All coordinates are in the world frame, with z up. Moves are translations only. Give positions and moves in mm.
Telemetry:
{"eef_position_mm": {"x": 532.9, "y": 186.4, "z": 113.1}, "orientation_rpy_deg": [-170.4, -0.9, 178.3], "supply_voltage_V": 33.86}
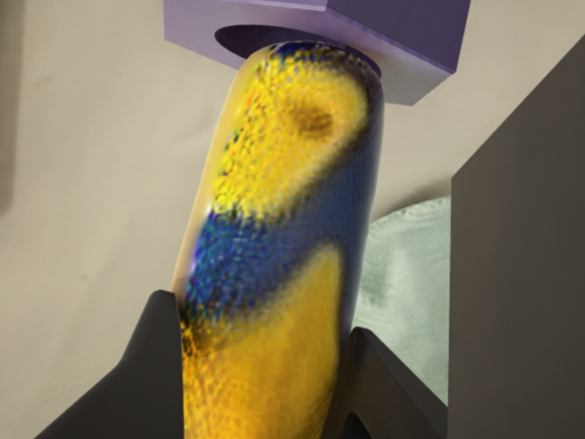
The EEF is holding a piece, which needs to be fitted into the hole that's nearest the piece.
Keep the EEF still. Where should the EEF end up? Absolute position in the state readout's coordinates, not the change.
{"x": 532.9, "y": 186.4, "z": 113.1}
